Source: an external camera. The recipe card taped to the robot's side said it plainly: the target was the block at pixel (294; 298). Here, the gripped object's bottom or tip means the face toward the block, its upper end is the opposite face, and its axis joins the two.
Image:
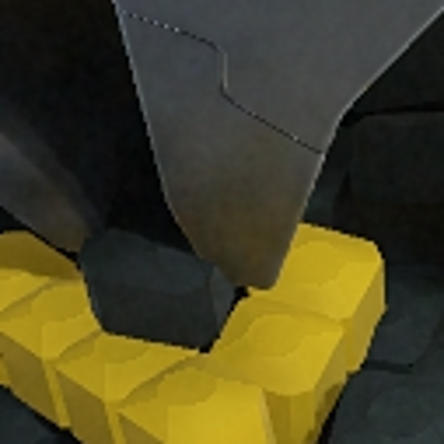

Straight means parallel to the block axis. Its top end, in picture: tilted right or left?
left
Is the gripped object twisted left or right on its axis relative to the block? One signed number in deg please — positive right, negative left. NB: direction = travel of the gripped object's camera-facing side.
6
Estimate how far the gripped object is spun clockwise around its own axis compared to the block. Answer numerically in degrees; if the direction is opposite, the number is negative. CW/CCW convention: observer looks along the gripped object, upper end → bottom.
-6
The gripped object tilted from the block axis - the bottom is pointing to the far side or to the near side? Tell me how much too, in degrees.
far side, 9°
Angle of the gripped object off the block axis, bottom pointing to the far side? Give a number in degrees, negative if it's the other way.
9
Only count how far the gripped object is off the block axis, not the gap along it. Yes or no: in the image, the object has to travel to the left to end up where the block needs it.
No
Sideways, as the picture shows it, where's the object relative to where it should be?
Too far left
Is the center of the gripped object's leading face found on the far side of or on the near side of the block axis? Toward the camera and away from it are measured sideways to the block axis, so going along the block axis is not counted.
far side
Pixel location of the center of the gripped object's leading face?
[201, 195]
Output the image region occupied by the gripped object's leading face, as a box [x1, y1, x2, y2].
[85, 41, 313, 354]
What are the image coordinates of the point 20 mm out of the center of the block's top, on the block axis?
[280, 83]
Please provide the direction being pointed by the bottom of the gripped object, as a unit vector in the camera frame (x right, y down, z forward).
[-0.05, 0.51, 0.86]
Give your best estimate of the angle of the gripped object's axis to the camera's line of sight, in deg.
35°
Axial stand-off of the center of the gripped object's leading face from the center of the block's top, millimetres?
7.9 mm
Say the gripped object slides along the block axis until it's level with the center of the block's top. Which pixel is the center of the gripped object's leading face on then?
[208, 278]
